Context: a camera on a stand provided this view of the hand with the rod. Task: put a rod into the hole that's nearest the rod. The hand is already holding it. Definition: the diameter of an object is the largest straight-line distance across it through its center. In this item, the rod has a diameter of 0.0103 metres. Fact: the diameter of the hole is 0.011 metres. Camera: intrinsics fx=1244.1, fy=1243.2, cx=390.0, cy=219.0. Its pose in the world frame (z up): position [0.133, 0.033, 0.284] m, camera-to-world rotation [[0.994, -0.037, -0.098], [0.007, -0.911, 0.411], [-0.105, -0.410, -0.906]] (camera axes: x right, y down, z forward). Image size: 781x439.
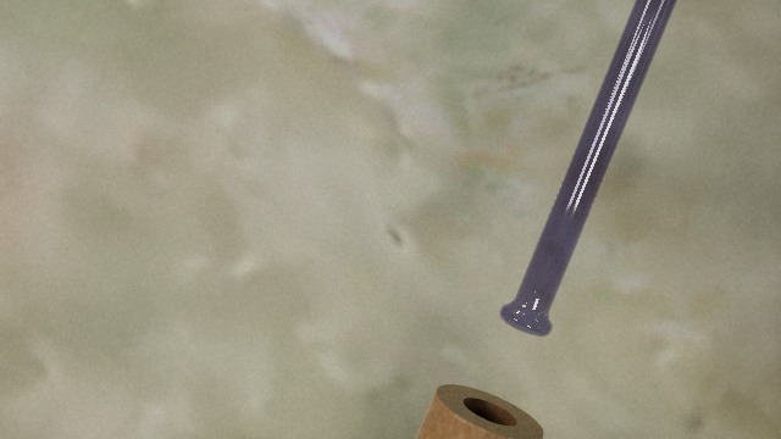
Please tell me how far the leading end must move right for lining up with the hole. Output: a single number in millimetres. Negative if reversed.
0.4

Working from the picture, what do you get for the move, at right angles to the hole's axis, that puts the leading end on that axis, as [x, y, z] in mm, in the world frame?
[0.8, 2.2, -3.9]

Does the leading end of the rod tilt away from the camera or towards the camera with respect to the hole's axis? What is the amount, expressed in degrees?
1° towards

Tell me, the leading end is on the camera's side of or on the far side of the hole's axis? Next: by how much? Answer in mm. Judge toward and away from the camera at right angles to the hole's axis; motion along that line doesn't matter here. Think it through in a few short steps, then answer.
Leading end at (522, 328), hole at (490, 411)
Gap along the axis ≈ 18.5 mm
Pushed straight in, it lands at (485, 417)
Its miss has a component of 7.3 px towards the camera
Scale that way ≈ 1.62 px/mm
Offset = 7.3 / 1.62 = 4.5 mm
Final answer: 4.5 mm to the camera's side

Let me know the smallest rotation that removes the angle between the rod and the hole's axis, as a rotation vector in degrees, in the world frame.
[1, 0, -1]

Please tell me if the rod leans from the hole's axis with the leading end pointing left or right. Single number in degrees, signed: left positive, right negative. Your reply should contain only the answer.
-1

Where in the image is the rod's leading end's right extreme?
(548, 339)

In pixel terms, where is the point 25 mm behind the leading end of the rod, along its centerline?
(573, 203)

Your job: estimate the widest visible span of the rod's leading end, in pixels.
56

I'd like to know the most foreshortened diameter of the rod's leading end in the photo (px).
12

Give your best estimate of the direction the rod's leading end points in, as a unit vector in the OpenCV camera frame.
[-0.35, 0.92, 0.17]

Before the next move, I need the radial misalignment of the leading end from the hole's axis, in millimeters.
4.5
